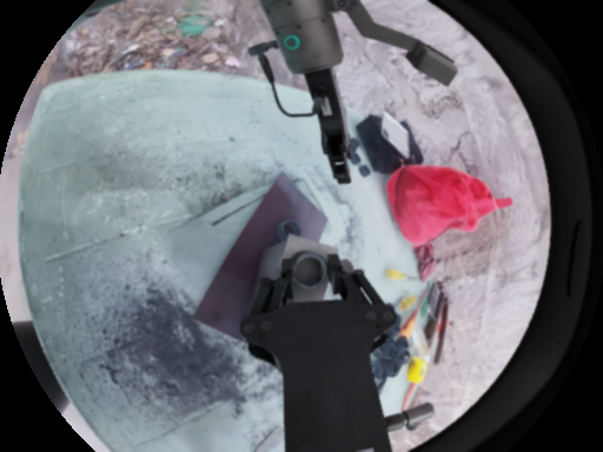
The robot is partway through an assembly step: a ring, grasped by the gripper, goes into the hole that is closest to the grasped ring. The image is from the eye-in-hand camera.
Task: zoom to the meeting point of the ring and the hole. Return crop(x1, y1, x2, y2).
crop(250, 220, 370, 340)
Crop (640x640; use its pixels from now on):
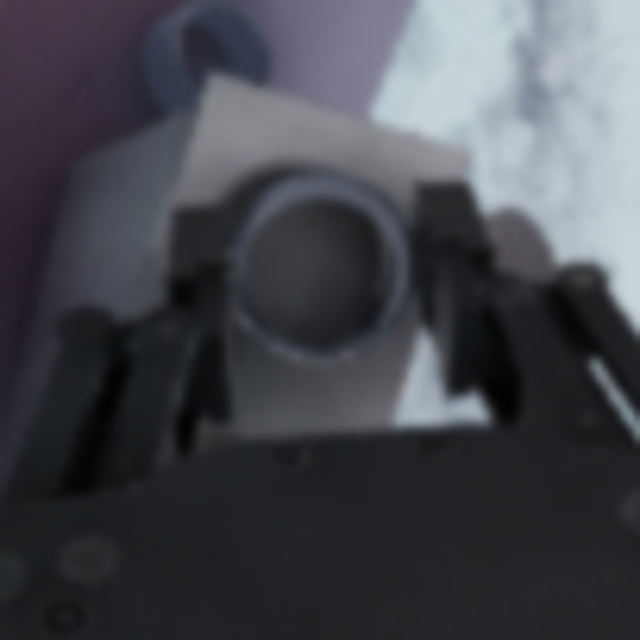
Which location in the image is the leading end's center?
(320,273)
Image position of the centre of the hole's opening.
(292,251)
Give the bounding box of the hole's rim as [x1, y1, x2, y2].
[196, 158, 388, 346]
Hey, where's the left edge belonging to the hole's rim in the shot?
(196,250)
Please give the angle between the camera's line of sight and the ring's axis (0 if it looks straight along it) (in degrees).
7
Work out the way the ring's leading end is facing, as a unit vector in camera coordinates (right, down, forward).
[0.00, 0.33, 0.94]
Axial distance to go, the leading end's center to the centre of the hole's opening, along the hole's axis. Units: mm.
Hard to tell from nearly end-on: about 0 to 17 mm. A side view would settle it.
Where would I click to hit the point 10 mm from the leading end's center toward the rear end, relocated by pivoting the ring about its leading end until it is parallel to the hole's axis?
(323,266)
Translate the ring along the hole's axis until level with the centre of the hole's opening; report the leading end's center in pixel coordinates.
(320,274)
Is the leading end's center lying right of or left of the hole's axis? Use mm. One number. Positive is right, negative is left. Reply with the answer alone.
+5
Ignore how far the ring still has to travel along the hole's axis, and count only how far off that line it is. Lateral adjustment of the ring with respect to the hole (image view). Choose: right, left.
Left
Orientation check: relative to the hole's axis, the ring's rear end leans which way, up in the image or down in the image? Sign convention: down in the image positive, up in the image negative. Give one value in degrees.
0
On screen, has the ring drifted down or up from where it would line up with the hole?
Down
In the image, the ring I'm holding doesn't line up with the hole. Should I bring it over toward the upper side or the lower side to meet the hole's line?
upper
